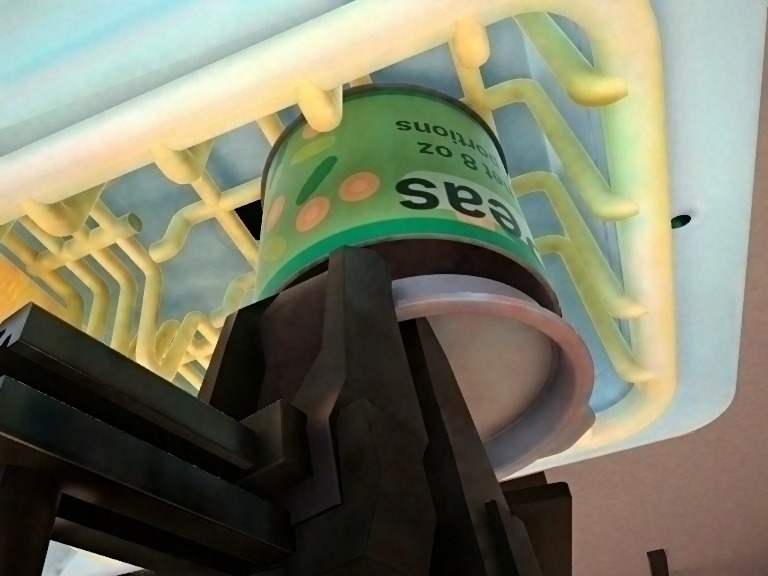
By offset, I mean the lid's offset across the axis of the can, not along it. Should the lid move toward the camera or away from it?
toward
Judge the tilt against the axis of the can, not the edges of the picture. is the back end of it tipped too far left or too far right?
right
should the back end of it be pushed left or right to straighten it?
left
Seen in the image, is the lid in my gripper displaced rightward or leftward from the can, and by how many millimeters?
Rightward, 1.5 mm
